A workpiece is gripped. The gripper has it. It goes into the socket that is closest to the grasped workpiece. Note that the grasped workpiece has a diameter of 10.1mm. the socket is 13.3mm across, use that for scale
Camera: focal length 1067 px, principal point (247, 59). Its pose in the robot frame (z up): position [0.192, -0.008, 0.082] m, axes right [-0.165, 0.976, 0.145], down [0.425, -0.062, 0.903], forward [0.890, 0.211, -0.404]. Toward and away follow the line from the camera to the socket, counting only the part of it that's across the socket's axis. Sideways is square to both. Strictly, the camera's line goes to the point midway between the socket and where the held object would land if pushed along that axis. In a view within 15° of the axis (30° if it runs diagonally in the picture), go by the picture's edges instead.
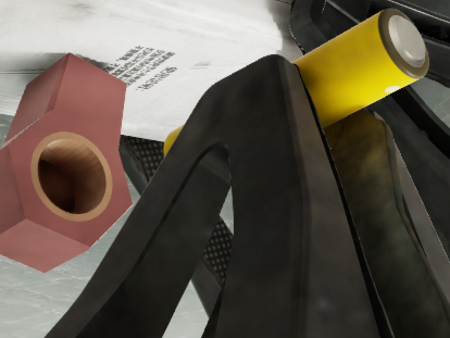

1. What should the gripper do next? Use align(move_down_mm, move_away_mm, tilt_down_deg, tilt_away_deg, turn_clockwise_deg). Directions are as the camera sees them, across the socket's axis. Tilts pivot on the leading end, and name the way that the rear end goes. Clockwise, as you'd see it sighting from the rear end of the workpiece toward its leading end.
align(-7.2, 0.3, -1, -7, 0)

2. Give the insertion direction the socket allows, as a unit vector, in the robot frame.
[0.87, -0.50, 0.00]

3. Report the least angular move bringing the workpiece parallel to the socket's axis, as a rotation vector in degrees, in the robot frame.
[1, 3, 7]

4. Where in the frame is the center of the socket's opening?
(72, 175)

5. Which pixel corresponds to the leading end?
(182, 163)

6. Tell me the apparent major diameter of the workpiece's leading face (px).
66 px

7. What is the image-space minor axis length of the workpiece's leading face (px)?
42 px

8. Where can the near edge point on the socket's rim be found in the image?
(43, 192)

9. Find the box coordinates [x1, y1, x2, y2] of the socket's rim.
[37, 138, 106, 214]

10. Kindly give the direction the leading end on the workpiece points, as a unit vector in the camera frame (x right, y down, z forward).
[-0.71, 0.42, 0.56]

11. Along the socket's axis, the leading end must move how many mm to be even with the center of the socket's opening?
25.4 mm

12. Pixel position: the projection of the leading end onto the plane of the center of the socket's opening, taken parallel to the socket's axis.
(92, 213)

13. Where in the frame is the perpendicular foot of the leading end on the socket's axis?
(159, 121)
